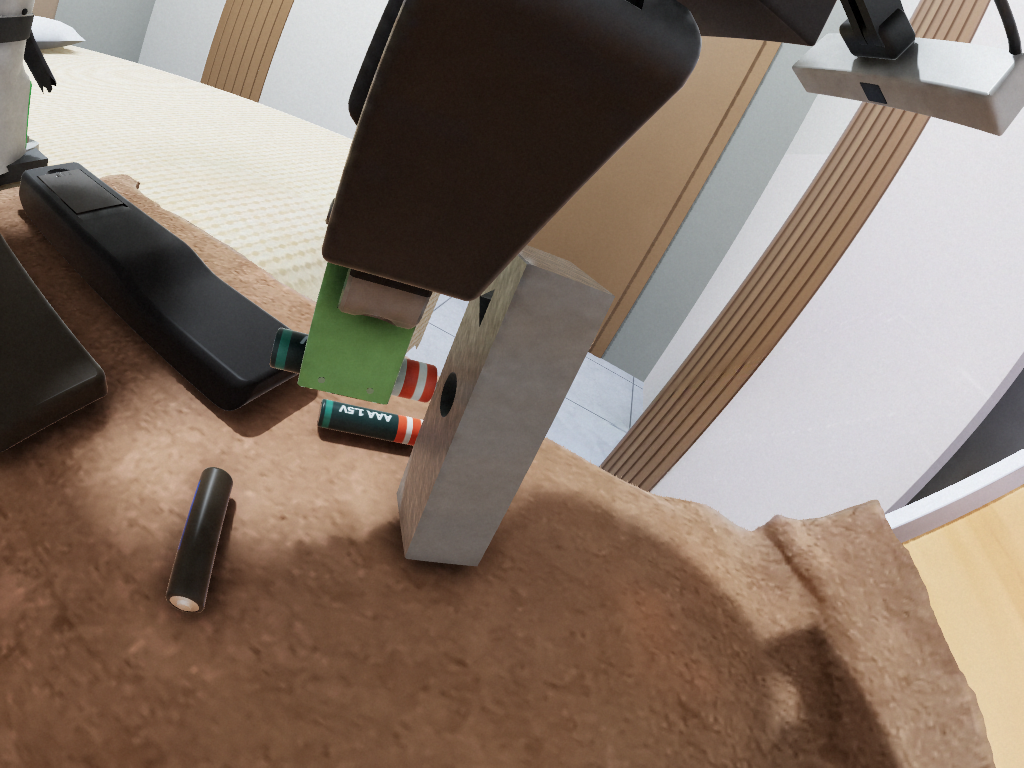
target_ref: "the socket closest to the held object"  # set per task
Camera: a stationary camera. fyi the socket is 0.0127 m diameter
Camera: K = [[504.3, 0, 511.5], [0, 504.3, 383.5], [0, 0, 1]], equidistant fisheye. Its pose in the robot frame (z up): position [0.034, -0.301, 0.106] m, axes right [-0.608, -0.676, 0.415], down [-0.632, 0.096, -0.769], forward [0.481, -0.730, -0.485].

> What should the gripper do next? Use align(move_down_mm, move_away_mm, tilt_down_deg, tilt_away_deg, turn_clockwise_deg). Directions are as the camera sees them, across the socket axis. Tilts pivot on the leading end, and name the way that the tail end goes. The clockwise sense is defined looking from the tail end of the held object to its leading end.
align(1.6, 1.1, 0, 0, 0)
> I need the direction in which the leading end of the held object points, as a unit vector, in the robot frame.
[-0.49, -0.87, 0.01]
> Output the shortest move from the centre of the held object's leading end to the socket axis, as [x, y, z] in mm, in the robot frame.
[0.0, 0.0, -2.0]
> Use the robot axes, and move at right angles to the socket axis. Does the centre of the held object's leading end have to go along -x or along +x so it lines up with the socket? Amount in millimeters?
0 mm
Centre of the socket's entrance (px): (448, 394)
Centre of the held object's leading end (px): (435, 385)
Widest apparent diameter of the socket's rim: 46 px
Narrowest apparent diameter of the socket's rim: 13 px
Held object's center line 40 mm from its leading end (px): (289, 350)
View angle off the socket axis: 73 degrees
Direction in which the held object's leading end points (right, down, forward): [0.89, 0.22, 0.40]
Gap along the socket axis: 4 mm
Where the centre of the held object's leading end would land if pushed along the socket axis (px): (450, 388)
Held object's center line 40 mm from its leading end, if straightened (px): (290, 349)
